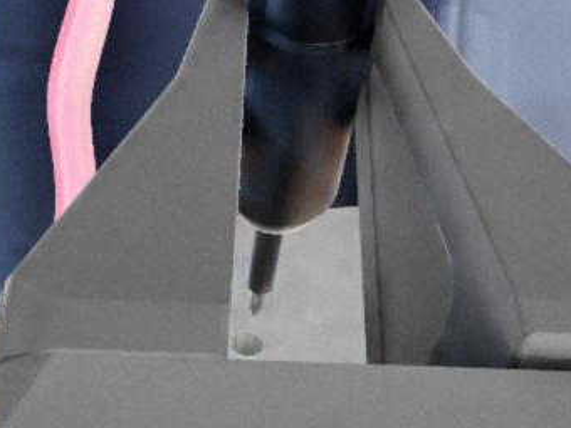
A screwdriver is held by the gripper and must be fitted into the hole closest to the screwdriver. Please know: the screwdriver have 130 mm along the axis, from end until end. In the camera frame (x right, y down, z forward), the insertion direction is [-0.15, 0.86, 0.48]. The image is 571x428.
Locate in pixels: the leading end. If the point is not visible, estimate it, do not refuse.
(254, 315)

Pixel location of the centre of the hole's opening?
(246, 344)

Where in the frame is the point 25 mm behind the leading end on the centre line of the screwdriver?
(270, 229)

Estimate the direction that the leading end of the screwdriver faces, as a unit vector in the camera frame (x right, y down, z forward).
[-0.13, 0.72, 0.68]

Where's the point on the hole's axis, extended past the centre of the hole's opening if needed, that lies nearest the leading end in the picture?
(253, 307)

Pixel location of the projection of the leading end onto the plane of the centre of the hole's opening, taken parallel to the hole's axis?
(248, 352)

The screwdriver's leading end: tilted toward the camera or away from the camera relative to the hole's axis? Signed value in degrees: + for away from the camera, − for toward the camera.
14

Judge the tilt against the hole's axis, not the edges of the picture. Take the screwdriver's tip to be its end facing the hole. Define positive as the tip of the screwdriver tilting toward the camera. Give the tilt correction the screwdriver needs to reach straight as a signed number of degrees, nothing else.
14

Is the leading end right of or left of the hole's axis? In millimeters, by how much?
0.5 mm right

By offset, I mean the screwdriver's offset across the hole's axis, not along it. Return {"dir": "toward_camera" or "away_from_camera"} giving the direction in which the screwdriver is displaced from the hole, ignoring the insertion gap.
{"dir": "toward_camera"}

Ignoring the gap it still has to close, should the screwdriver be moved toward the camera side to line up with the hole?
No
